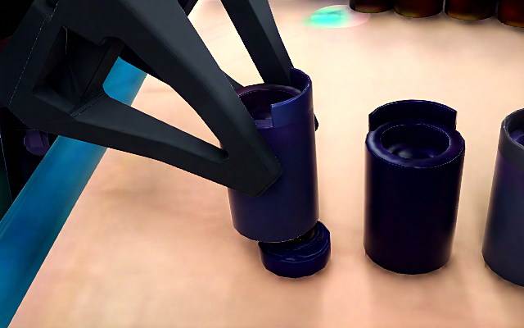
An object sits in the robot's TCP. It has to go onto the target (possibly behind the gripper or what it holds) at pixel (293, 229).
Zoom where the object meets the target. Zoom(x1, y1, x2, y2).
zoom(160, 60, 410, 310)
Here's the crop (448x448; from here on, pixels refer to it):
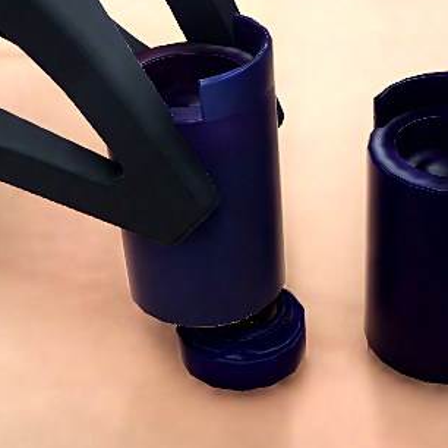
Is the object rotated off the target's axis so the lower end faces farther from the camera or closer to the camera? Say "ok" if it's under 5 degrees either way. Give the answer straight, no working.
ok
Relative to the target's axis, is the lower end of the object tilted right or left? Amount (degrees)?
1 degree right
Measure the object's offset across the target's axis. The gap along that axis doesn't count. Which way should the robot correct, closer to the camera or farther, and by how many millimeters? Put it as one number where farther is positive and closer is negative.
-4 mm
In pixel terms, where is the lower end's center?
(207, 278)
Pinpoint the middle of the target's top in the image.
(239, 304)
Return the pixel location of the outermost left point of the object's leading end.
(128, 285)
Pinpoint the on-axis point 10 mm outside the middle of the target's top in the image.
(236, 262)
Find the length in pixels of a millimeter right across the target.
5.2
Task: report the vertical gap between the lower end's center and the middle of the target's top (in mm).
4
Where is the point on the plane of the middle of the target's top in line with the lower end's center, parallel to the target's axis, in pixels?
(208, 292)
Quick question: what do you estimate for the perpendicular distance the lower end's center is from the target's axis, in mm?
7
